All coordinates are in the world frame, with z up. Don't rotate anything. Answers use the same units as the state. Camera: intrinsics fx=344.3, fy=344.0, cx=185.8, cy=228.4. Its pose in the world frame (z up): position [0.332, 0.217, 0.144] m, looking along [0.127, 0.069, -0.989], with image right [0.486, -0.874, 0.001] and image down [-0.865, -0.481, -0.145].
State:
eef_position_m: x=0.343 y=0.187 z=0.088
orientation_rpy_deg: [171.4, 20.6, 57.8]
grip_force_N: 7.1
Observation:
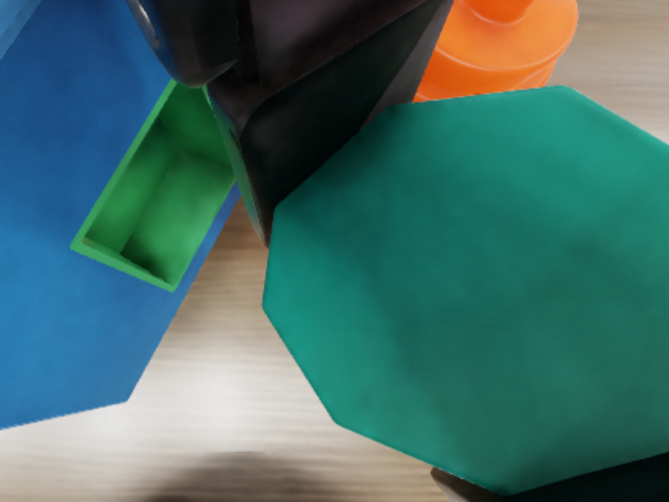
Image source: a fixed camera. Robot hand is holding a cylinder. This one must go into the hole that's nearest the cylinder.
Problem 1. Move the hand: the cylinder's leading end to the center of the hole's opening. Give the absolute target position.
x=0.344 y=0.216 z=0.072
